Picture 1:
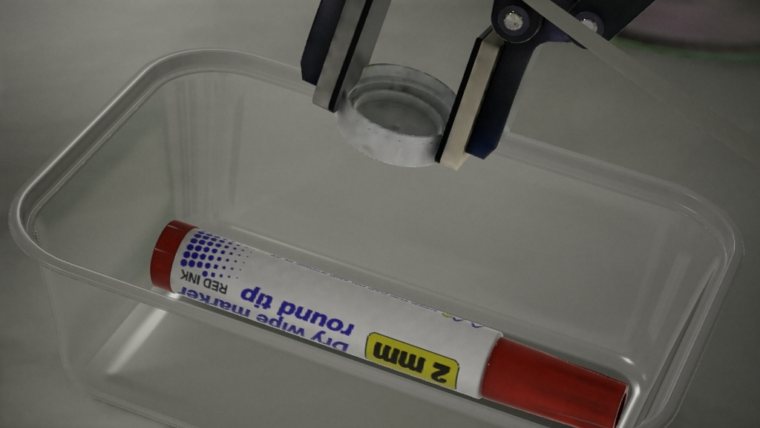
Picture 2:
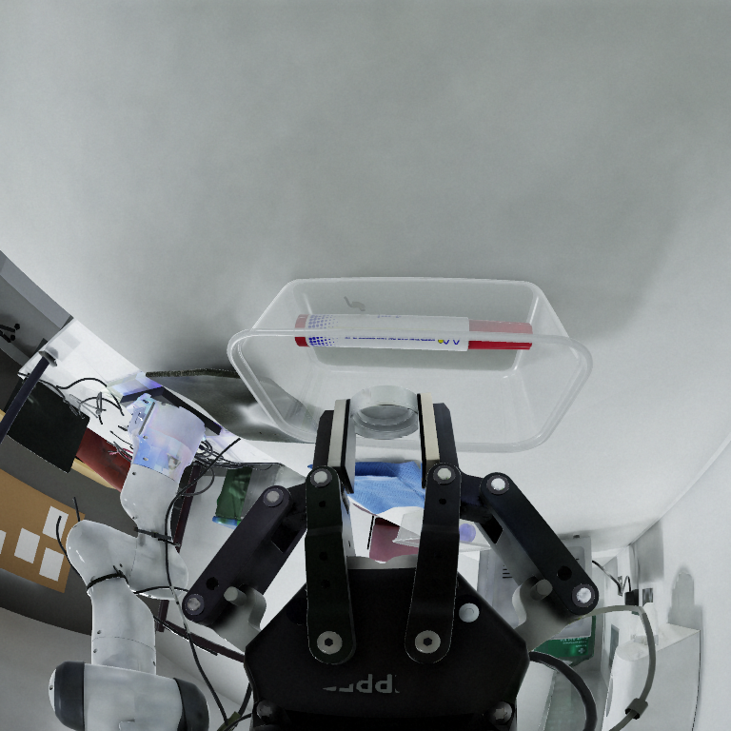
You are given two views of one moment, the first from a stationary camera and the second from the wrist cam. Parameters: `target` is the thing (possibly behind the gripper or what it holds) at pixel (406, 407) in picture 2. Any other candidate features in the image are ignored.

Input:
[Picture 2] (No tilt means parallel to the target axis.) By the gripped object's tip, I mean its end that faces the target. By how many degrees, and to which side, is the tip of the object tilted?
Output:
7.4° to the left
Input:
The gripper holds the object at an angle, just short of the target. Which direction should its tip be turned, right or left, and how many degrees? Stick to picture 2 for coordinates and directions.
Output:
Right, 7.4 degrees
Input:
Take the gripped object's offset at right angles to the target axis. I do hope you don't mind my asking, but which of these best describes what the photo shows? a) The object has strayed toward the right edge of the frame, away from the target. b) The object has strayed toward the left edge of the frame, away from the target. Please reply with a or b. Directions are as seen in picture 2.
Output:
b
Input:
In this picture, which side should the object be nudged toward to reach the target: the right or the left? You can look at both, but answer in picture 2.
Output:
It should be nudged toward the right.
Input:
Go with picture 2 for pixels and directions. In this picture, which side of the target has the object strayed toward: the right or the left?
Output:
It has strayed toward the left.
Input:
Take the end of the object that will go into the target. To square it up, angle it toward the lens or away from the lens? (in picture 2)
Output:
Toward the lens
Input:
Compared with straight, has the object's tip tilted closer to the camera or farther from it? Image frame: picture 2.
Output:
Farther from the camera.
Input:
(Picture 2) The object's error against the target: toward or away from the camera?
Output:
Toward
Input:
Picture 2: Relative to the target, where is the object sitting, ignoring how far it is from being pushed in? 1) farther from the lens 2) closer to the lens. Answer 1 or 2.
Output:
2
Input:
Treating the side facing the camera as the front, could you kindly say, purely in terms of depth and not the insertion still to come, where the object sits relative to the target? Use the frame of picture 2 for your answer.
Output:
In front of it
